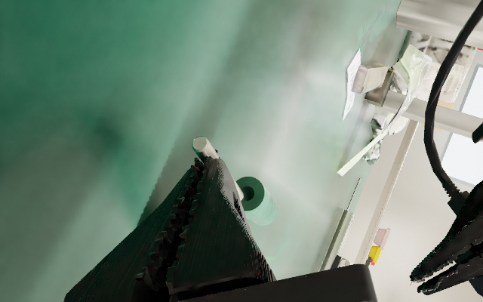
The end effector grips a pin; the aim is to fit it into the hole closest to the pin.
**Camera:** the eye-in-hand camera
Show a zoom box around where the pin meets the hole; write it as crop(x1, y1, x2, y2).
crop(190, 160, 290, 260)
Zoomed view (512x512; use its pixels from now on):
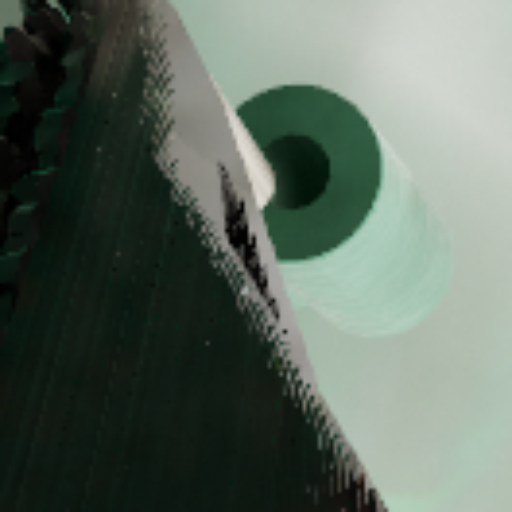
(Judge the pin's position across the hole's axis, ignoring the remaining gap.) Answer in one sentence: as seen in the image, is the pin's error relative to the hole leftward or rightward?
Its error is leftward.
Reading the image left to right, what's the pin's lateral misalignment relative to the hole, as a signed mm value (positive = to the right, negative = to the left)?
-3 mm
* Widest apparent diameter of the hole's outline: 77 px
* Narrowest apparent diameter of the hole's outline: 73 px
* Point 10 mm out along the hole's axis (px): (266, 145)
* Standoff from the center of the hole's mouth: 7 mm
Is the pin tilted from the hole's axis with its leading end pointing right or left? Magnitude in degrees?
Can't tell exactly from this view: probably between 6° left and 36° right. I'd look again from closer, or from another side.
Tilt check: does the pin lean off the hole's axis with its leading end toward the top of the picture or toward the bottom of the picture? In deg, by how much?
Unclear from this view: probably between 3° up and 38° down. A closer look or another angle would help.
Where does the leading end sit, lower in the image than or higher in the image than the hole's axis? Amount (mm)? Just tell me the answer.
Lower, 3 mm
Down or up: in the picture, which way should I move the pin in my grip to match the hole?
up
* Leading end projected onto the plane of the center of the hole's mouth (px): (261, 205)
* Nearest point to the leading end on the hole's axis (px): (273, 152)
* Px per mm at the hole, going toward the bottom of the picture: 11.0
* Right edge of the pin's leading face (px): (276, 184)
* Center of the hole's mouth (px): (292, 171)
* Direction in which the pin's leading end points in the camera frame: [0.22, 0.41, 0.88]
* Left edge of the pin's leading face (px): (205, 188)
